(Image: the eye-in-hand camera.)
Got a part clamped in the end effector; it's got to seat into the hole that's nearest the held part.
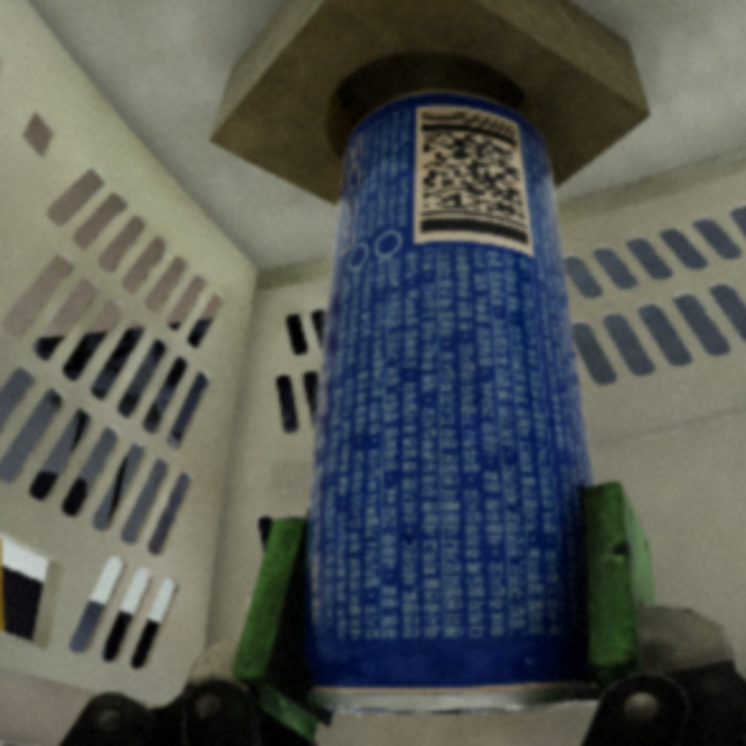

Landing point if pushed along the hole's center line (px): (446, 153)
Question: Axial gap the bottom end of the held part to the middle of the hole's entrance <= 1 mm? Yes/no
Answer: Yes
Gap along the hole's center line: 1 mm
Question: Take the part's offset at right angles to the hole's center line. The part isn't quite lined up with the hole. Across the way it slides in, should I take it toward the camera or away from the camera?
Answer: toward
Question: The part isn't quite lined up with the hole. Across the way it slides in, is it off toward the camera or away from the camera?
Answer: away
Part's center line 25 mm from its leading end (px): (447, 230)
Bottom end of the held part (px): (446, 154)
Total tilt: 1 degree
